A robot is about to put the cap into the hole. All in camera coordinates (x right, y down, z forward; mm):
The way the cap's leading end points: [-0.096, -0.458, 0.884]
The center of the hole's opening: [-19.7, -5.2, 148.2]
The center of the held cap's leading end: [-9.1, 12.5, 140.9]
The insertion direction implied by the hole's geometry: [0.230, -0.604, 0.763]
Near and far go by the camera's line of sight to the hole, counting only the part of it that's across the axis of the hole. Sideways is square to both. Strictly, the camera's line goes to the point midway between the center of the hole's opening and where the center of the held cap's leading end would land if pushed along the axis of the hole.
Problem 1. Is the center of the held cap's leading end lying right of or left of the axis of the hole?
Right
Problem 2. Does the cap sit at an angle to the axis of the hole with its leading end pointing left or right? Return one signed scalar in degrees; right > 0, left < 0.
-13
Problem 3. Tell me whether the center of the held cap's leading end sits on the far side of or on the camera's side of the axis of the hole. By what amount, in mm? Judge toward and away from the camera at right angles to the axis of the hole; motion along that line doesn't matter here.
Far side, 3 mm
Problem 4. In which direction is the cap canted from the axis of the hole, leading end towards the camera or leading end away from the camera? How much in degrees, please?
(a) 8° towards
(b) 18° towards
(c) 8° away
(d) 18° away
d
